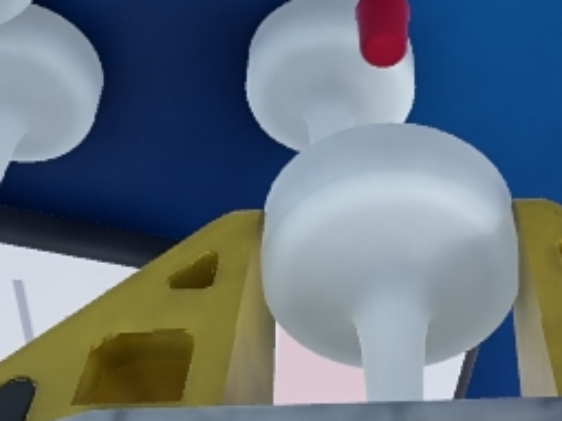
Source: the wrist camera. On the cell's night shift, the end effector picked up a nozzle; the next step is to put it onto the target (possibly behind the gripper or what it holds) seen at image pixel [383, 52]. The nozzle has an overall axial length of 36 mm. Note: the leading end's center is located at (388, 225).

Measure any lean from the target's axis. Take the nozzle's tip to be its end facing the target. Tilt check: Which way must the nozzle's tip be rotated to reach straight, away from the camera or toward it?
The tip must be rotated 7.7° toward the camera.

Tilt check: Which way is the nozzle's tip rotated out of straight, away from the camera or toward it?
The tip is rotated 7.7° away from the camera.

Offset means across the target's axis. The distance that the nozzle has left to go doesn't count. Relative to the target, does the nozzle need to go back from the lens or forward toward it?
Forward toward the lens, 2 mm.

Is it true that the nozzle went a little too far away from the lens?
Yes

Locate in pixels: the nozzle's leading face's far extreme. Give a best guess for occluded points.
(391, 316)

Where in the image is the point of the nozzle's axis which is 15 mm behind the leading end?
(391, 306)

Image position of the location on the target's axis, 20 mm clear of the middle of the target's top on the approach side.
(386, 143)

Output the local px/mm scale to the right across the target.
6.7

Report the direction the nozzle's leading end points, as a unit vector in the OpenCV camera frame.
[0.00, -0.63, 0.77]

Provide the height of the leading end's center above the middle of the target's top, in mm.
34

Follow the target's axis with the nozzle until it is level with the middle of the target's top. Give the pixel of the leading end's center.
(383, 60)

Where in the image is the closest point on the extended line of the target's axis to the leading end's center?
(388, 217)

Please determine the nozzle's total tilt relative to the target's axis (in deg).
7.7
